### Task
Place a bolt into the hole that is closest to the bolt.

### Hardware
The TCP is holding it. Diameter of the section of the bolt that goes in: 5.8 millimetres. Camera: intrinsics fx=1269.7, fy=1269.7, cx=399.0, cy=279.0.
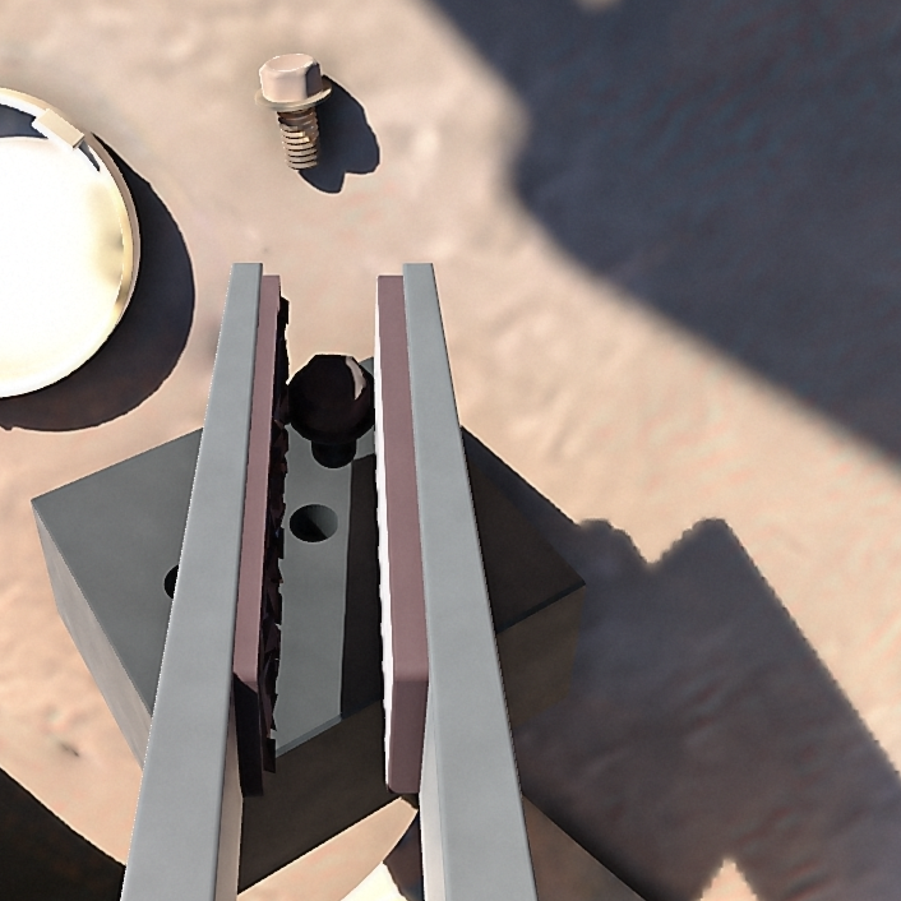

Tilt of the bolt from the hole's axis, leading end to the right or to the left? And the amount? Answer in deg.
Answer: 0 degrees
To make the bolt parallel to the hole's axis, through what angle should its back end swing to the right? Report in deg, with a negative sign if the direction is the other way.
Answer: 0
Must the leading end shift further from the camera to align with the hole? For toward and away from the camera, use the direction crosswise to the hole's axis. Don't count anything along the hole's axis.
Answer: no
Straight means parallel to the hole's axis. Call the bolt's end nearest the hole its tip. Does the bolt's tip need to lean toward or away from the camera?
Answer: It needs to lean toward the camera.
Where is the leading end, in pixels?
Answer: (334, 449)
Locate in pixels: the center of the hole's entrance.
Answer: (314, 523)
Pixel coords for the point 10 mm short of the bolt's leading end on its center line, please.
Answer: (333, 414)
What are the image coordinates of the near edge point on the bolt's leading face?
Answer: (335, 470)
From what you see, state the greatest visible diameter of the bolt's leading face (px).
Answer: 45 px
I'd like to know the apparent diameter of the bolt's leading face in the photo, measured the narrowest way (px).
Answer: 40 px
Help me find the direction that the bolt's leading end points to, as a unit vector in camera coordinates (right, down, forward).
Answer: [-0.03, 0.55, 0.83]
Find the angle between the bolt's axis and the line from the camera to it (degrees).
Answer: 26 degrees
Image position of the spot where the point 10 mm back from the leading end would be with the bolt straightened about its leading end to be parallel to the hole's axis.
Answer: (332, 393)
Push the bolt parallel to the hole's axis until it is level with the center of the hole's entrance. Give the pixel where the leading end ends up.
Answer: (335, 503)
